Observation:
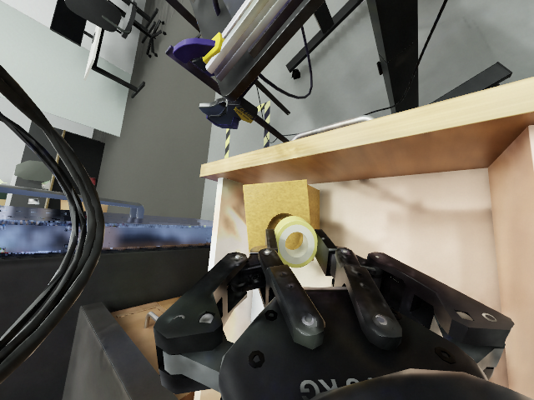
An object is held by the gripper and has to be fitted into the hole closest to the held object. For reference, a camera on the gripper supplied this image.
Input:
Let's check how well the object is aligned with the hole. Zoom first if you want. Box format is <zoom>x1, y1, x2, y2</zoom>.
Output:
<zoom>240, 180, 340, 280</zoom>
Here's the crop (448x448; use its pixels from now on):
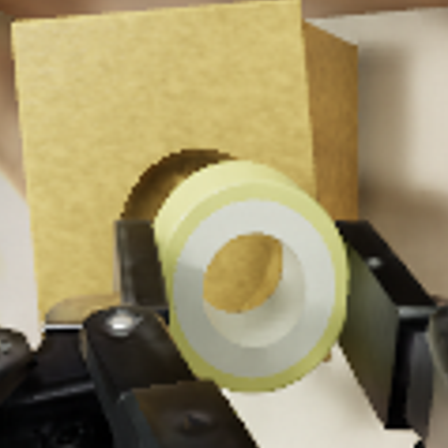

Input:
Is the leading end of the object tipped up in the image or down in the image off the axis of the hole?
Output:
up

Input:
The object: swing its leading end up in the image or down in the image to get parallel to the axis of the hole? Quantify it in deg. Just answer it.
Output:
down, 8°

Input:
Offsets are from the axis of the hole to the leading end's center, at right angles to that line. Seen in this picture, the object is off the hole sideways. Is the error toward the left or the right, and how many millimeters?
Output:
Toward the right, 2 mm

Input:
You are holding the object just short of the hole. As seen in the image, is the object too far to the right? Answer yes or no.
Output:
Yes
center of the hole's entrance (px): [201, 243]
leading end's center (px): [236, 260]
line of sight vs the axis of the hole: 14°

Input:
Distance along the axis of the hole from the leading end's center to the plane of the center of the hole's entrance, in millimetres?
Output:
Unclear when looking along the axis: about 21 to 42 mm. A look from the side would settle it.
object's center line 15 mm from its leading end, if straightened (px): [253, 278]
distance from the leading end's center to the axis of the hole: 3 mm
